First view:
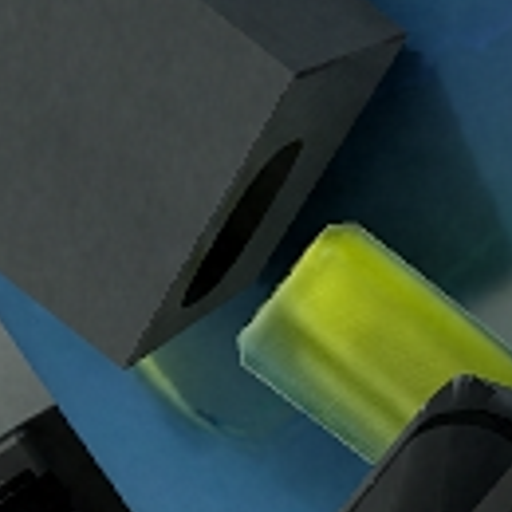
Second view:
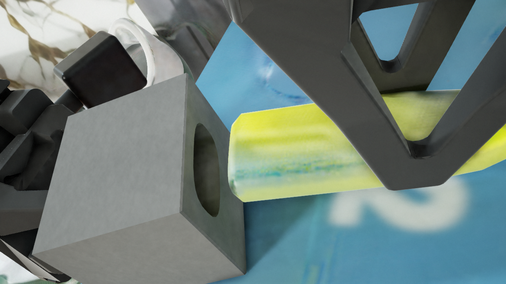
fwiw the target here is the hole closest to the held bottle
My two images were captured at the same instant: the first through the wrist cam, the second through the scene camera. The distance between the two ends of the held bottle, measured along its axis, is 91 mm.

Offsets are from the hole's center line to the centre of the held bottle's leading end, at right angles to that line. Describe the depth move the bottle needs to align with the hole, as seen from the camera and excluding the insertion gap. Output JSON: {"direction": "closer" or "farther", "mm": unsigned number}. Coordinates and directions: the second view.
{"direction": "farther", "mm": 3}
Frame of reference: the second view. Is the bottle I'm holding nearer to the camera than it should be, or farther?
It's nearer than it should be.
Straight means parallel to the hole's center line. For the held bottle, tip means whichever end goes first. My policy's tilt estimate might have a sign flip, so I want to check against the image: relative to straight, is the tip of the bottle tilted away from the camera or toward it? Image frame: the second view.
The tip is tilted toward the camera.
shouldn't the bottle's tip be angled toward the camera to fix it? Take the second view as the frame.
no
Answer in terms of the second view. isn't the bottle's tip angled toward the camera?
yes
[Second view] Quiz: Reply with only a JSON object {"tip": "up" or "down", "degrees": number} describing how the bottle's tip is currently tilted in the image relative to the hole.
{"tip": "up", "degrees": 10}
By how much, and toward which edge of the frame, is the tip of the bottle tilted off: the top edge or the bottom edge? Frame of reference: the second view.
10° toward the top edge
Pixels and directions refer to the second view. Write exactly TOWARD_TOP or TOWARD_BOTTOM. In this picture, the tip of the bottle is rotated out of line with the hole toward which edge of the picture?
TOWARD_TOP
